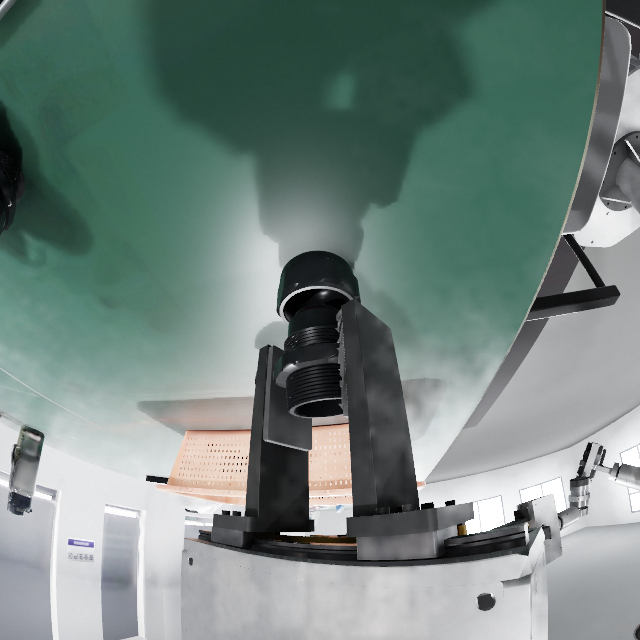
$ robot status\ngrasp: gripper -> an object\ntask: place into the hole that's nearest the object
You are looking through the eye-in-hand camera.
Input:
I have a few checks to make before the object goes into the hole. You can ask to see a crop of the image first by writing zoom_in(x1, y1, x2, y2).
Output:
zoom_in(230, 220, 430, 420)
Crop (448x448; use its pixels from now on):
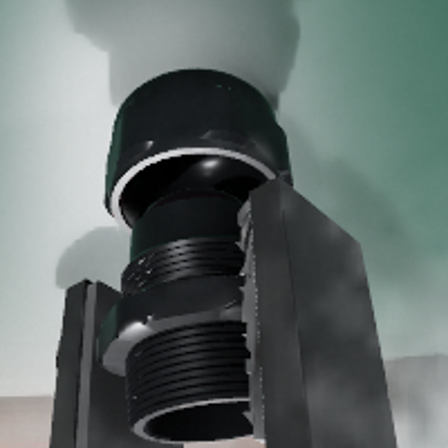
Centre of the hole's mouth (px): (197, 205)
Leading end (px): (194, 214)
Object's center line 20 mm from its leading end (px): (203, 299)
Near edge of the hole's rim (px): (196, 154)
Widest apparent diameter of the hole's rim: 154 px
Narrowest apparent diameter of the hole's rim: 93 px
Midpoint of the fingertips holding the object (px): (207, 272)
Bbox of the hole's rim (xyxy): [121, 155, 275, 248]
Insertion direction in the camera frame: [-0.03, -0.81, 0.58]
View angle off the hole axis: 52.7 degrees
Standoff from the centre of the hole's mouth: 2 mm
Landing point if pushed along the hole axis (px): (193, 205)
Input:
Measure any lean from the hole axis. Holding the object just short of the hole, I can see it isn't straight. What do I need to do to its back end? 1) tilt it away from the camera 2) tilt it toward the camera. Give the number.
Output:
2
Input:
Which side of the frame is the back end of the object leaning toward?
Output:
Right
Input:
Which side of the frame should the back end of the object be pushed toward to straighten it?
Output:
Left
